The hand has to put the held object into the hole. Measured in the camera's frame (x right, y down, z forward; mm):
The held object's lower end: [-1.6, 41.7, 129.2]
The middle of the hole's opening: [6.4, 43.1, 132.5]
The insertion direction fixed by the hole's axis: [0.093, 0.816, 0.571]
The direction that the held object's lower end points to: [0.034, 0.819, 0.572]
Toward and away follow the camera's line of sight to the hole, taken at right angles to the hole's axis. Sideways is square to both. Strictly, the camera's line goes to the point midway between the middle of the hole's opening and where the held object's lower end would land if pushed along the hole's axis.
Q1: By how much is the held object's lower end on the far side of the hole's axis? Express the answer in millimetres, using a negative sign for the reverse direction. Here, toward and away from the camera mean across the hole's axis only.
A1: -1.2
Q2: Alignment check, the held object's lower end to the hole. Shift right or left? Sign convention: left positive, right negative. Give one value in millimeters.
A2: -7.9
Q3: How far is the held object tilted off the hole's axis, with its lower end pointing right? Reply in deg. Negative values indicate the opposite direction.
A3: -3
